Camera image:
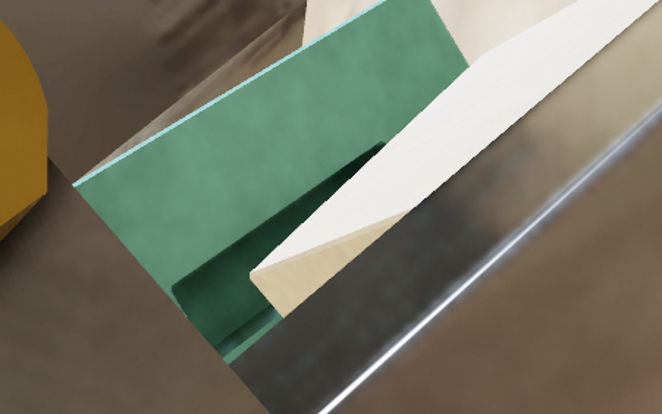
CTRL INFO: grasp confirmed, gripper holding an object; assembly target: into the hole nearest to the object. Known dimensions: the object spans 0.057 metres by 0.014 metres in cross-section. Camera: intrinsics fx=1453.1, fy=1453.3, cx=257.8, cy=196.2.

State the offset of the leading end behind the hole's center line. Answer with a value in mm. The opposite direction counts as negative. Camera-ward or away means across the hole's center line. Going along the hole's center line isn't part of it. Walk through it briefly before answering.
Leading end at (398, 193), hole at (304, 244)
Gap along the axis ≈ 32.9 mm
Pushed straight in, it lands at (284, 243)
Its miss has a component of 18.8 px toward the viewer
Scale that way ≈ 4.48 px/mm
Offset = 18.8 / 4.48 = 4.2 mm
Final answer: -4.2

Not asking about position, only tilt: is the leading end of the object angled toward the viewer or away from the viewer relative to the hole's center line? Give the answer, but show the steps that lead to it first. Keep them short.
Leading end at (398, 193)
10 mm back along its center line: (426, 181)
If it were straight, that would be at (438, 175)
The difference has a component of 11.8 px toward the viewer
At about 4.8 px/mm, that's 11.8 / 4.8 = 2.5 mm
Its back end leans asin(2.5 / 10) = 14° that way, so its leading end points away from the viewer
Final answer: Away

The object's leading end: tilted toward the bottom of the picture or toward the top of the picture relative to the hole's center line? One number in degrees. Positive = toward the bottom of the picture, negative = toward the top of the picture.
0

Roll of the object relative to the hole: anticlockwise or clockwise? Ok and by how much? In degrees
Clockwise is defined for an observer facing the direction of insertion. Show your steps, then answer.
Across its leading end, its midline runs from (369, 159) to (426, 226)
Matched to the hole, that would run from (374, 156) to (421, 230)
So it's rolled about 9° anticlockwise
Final answer: Anticlockwise, 9 deg
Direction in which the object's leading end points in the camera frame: [-0.34, 0.18, 0.92]
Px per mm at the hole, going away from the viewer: 4.4
